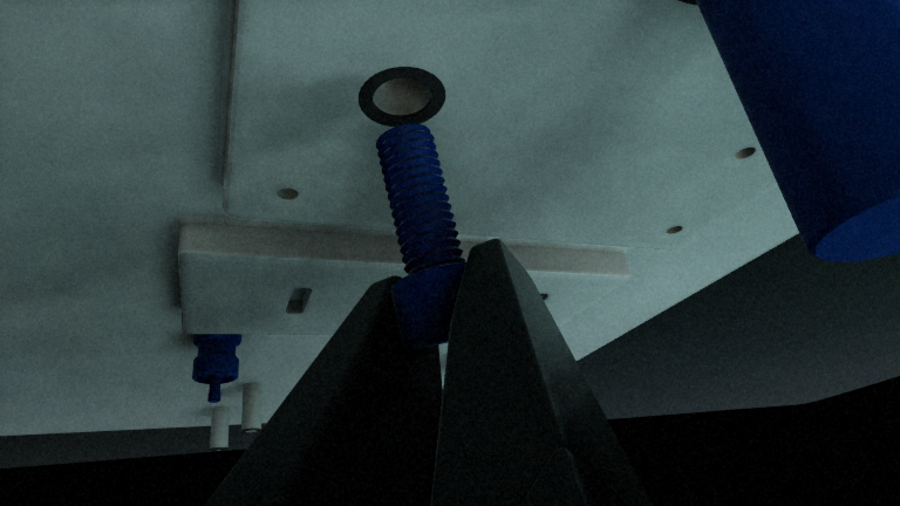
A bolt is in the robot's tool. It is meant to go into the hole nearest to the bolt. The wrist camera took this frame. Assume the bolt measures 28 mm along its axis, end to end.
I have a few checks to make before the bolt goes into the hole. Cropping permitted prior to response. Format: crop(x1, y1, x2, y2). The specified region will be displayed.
crop(250, 10, 660, 420)
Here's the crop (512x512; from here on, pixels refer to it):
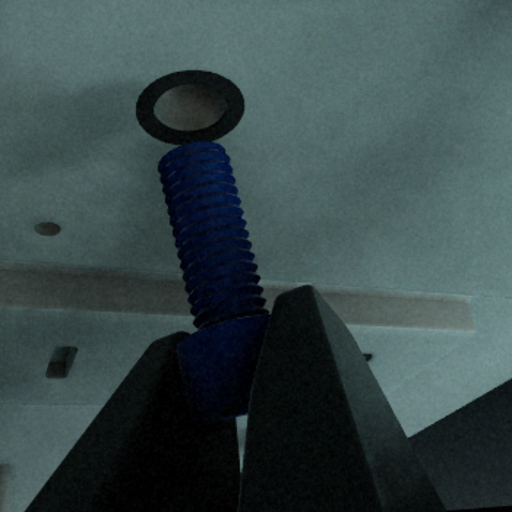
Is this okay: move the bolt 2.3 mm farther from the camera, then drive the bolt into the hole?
No. Swing the bolt's back end 7 deg left and 12 deg closer to the camera, pivoting on its leading end. Then make that move, and guide it straight in.
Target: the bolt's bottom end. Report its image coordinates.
(192, 159)
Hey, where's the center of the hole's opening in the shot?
(190, 110)
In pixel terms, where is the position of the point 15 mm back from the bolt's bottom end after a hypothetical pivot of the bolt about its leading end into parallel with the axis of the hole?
(205, 276)
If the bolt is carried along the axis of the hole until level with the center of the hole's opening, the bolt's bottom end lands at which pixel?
(186, 97)
